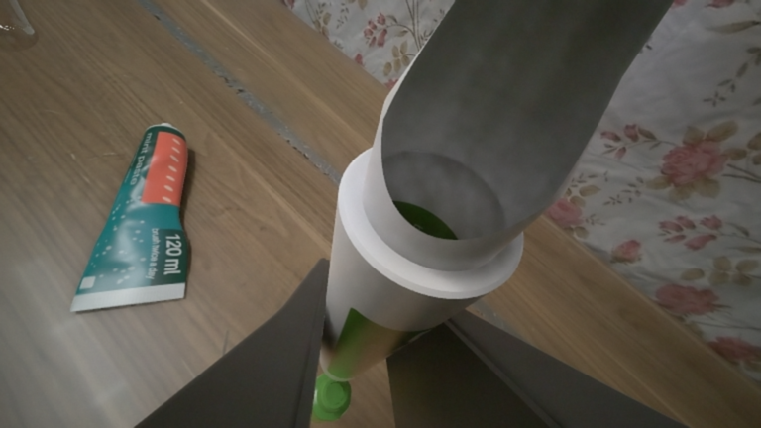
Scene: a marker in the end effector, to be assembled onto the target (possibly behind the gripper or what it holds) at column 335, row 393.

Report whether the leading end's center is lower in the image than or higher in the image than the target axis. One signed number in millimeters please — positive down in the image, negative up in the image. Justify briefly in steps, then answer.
Leading end at (343, 354), target at (335, 393)
Gap along the axis ≈ 12.5 mm
Pushed straight on, it lands at (336, 360)
Its miss has a component of 32.5 px up in the image
Scale that way ≈ 2.98 px/mm
Offset = 32.5 / 2.98 = 10.9 mm
So: -10.9
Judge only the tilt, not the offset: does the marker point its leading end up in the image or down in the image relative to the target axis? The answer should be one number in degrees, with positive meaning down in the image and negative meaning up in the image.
-3
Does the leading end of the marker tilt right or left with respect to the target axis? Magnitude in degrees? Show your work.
Leading end at (343, 354)
50 mm back along its center line: (364, 320)
If it were straight, that would be at (396, 311)
The difference has a component of 31.1 px left
At about 4.18 px/mm, that's 31.1 / 4.18 = 7.4 mm
Its back end leans asin(7.4 / 50) = 9° that way, so its leading end points right
So: 9° right
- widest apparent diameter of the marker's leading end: 53 px
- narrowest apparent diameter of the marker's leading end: 46 px
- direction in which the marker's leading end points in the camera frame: [-0.20, 0.57, 0.80]
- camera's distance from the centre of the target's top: 12.3 cm
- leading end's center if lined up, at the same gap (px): (343, 389)
